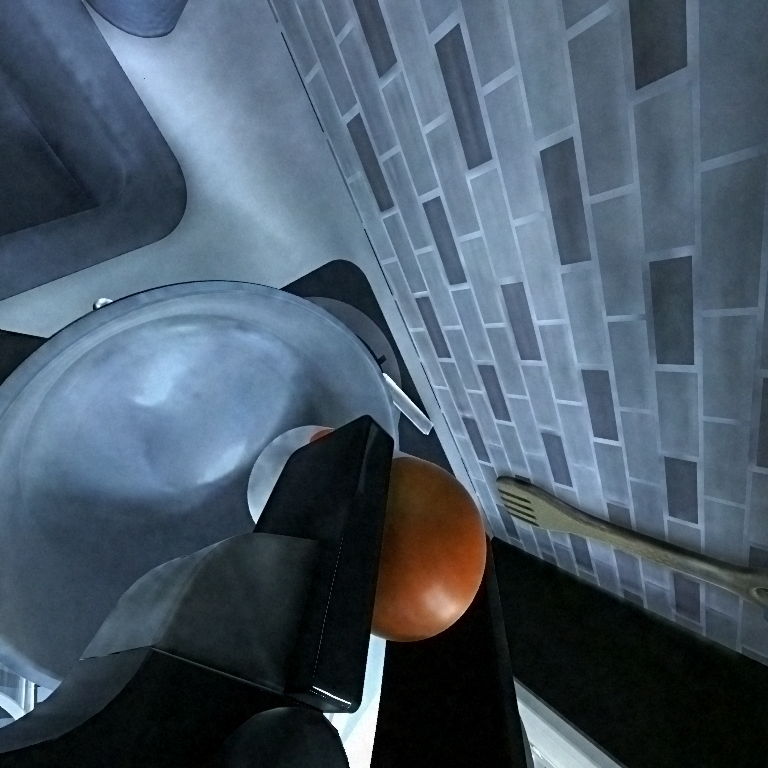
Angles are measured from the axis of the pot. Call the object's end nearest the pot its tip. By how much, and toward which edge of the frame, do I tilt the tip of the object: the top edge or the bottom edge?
6° toward the top edge

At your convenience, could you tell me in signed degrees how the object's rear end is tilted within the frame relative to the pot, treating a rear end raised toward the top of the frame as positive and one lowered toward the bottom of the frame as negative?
+6°

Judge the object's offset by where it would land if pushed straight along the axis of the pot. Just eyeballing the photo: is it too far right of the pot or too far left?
It's too far right.

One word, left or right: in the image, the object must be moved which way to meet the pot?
left

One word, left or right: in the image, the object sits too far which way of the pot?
right

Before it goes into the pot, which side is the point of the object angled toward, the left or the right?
It's angled toward the right.

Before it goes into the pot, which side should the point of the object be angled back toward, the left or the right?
It should be angled back toward the left.

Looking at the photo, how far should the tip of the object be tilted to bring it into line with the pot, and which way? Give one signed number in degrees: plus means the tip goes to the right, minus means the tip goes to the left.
-6°

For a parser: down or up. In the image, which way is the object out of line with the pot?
up
